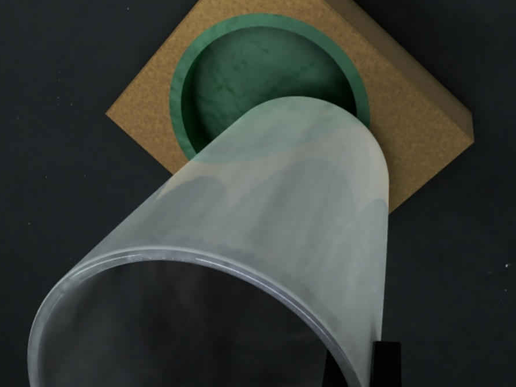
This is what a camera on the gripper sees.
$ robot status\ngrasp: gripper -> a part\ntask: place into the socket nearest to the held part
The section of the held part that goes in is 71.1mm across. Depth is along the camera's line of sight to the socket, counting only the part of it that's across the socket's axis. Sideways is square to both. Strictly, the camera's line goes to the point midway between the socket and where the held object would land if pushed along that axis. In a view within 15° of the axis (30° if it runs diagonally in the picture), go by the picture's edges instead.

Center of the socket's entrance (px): (266, 114)
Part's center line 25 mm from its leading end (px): (288, 205)
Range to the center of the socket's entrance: 27.3 cm
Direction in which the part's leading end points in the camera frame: [0.22, -0.33, 0.92]
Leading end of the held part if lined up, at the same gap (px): (265, 117)
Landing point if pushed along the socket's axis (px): (303, 174)
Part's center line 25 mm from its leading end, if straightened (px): (289, 205)
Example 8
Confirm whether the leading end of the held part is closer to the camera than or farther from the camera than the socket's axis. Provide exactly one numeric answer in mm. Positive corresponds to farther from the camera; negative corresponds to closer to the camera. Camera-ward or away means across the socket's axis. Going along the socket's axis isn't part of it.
14.7
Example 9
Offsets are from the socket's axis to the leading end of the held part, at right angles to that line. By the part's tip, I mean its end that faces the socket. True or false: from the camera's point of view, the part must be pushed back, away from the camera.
False
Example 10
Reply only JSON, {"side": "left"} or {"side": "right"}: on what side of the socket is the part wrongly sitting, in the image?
{"side": "right"}
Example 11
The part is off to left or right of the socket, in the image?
Right
